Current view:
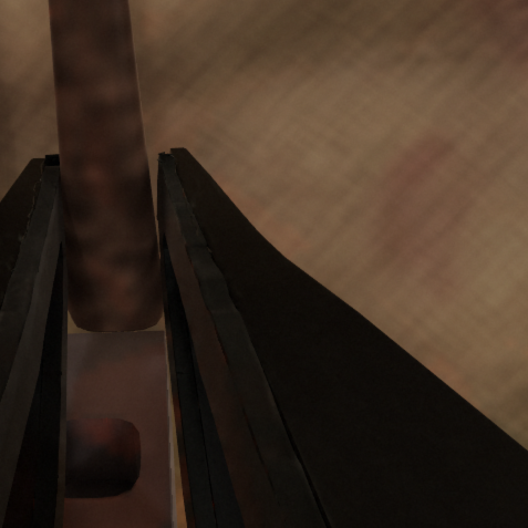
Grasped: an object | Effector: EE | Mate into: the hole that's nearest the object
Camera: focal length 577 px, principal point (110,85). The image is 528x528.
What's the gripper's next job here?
Swing the object's back end 8° farther from the camera, pivoting on its leading end. Move the object 8 mm left and 2 mm farther from the camera. Then push it straight in.
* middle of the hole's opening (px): (90,455)
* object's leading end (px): (117,300)
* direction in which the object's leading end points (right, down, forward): [0.08, 0.92, 0.37]
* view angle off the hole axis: 44°
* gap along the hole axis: 34 mm
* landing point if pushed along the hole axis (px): (132,457)
